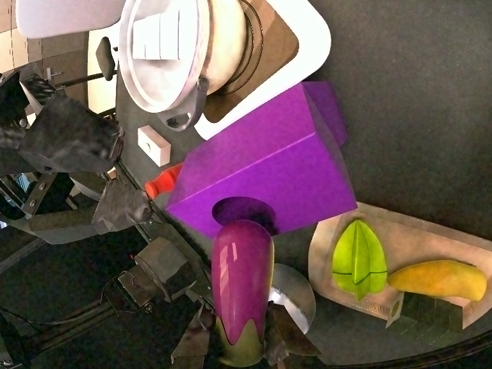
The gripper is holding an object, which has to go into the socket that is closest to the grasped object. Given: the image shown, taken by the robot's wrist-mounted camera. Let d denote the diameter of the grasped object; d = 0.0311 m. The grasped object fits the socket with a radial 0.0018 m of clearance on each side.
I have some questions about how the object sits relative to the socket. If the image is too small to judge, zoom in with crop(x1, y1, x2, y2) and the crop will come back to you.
crop(110, 109, 370, 369)
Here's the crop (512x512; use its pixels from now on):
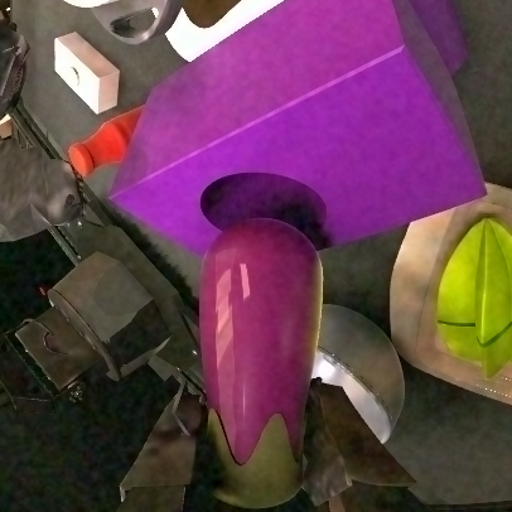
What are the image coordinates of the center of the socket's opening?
(263,212)
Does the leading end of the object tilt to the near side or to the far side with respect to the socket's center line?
near side
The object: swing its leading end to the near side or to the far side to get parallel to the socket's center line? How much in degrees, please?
far side, 12°
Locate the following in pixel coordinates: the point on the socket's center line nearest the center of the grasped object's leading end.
(262,220)
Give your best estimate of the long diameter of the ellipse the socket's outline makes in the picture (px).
127 px
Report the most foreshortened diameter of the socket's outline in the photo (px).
70 px
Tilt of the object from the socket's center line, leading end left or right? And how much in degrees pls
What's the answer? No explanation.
left, 4°
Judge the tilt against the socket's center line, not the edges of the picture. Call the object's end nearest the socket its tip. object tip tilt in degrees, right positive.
-4
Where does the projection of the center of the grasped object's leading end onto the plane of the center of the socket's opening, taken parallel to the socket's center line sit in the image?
(264,212)
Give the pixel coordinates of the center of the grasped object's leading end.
(263,221)
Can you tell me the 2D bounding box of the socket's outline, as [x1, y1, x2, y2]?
[200, 172, 327, 243]
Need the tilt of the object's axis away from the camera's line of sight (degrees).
70°
